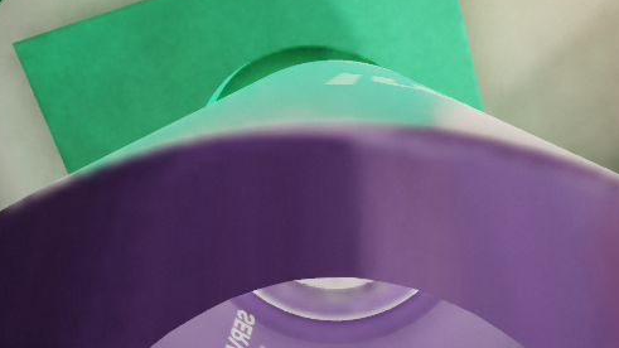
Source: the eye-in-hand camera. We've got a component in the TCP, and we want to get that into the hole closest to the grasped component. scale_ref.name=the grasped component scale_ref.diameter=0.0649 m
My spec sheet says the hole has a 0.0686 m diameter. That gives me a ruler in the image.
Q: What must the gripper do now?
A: Tilt the component's tail end 3° to the far side, pivoting on its leading end. Move the component 6 mm left. Then guide it straight in.
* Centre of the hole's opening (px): (311, 166)
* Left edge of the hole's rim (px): (192, 163)
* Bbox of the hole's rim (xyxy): [192, 44, 430, 275]
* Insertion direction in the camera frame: [0.02, -0.26, 0.96]
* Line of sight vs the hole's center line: 15°
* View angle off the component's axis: 16°
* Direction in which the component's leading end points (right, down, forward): [0.03, -0.21, 0.98]
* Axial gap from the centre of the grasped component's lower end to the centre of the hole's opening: 29 mm
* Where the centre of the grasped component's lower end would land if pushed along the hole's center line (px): (332, 165)
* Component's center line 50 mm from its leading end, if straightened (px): (338, 302)
